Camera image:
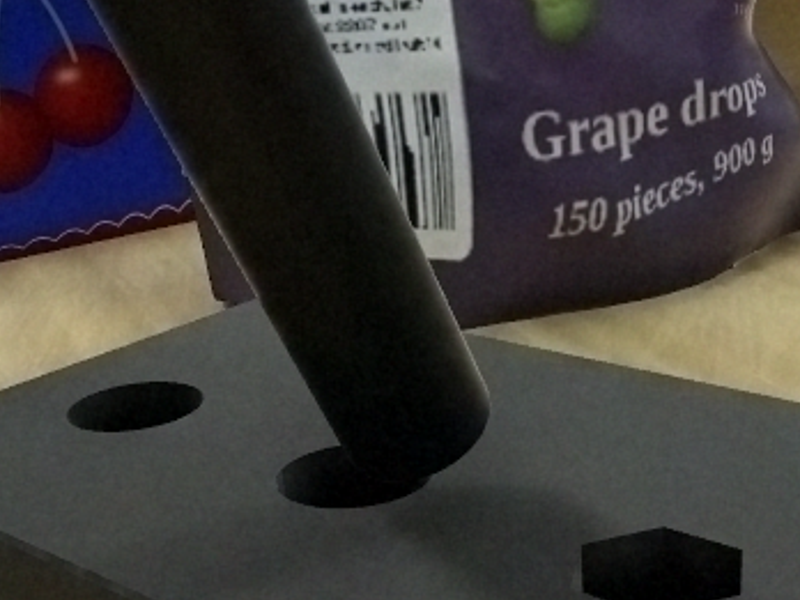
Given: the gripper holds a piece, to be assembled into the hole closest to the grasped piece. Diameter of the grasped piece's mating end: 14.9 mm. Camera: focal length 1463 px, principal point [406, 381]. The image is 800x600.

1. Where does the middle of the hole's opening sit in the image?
[354, 474]

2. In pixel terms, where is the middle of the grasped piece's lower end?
[419, 427]

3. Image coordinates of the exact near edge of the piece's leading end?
[434, 478]

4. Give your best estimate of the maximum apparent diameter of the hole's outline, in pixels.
160 px

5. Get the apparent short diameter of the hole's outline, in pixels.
64 px

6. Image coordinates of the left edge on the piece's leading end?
[347, 450]

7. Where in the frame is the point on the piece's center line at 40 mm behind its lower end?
[244, 88]

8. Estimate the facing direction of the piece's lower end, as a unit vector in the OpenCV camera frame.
[0.35, 0.69, 0.63]

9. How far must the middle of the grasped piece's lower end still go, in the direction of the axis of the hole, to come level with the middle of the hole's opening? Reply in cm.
0.7 cm

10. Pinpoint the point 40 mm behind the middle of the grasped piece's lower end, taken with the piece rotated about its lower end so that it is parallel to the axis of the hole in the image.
[385, 3]

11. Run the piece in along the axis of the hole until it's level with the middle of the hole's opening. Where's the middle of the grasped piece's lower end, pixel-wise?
[425, 497]

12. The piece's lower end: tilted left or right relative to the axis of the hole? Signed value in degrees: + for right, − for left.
18

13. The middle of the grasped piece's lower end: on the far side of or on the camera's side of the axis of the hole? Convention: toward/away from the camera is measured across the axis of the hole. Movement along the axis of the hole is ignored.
camera's side

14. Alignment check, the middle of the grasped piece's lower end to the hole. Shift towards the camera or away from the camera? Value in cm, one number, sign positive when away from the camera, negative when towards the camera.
0.7

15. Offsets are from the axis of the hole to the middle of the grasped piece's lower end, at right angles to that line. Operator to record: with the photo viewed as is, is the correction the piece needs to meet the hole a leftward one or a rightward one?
Leftward

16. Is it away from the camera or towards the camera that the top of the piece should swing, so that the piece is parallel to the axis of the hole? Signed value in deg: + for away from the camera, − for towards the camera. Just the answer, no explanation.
20

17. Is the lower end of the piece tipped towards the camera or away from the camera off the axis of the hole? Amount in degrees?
away, 20 degrees
